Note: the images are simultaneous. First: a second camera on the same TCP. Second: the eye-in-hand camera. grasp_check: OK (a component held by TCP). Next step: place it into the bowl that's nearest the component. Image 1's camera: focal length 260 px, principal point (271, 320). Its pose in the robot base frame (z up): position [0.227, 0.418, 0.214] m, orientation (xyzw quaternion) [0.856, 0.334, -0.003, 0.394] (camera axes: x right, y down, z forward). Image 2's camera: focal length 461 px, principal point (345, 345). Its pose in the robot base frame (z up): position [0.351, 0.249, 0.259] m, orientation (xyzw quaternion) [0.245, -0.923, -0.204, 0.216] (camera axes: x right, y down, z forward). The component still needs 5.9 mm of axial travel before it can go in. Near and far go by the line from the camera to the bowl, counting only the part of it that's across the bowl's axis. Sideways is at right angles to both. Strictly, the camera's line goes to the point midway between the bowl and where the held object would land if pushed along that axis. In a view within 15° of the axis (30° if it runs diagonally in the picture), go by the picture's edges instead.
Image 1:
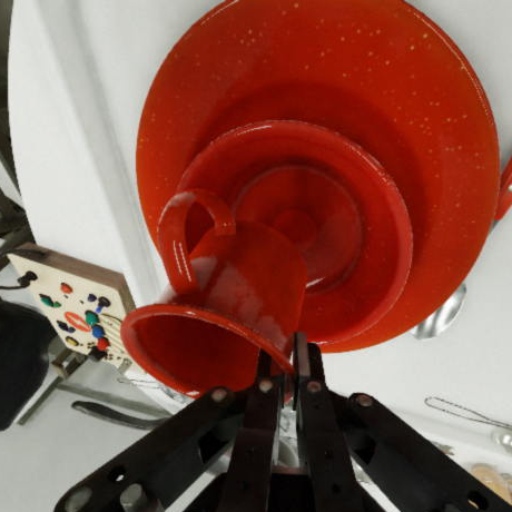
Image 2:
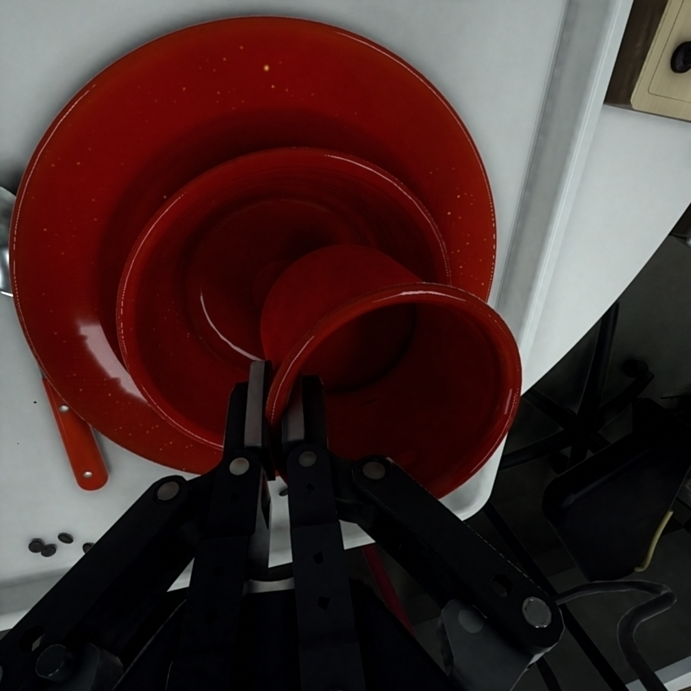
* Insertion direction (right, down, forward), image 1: [0.27, -0.67, 0.69]
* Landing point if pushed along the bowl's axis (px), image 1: (254, 267)
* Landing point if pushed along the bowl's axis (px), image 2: (337, 318)

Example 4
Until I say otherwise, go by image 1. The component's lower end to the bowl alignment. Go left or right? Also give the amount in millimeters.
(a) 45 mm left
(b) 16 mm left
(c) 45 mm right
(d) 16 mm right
d

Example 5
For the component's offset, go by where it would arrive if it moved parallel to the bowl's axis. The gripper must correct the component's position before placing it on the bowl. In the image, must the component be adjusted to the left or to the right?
To the right

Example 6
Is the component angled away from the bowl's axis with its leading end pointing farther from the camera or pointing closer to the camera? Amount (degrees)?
3 degrees closer

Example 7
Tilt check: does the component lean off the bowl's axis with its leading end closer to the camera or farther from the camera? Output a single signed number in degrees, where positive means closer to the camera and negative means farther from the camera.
3
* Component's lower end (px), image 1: (252, 271)
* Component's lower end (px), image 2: (341, 323)

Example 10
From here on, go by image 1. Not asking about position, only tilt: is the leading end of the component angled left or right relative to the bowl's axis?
Left

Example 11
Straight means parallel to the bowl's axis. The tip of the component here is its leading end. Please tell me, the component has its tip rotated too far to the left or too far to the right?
Too far to the left.
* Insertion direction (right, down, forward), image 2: [-0.30, -0.48, 0.82]
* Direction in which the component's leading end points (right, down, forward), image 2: [-0.26, -0.42, 0.87]
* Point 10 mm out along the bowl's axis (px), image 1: (276, 276)
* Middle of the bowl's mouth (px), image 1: (279, 268)
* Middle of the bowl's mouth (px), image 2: (301, 328)
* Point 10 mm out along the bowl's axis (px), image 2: (306, 338)
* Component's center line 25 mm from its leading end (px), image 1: (241, 295)

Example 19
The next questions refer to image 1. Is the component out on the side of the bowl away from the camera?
Yes
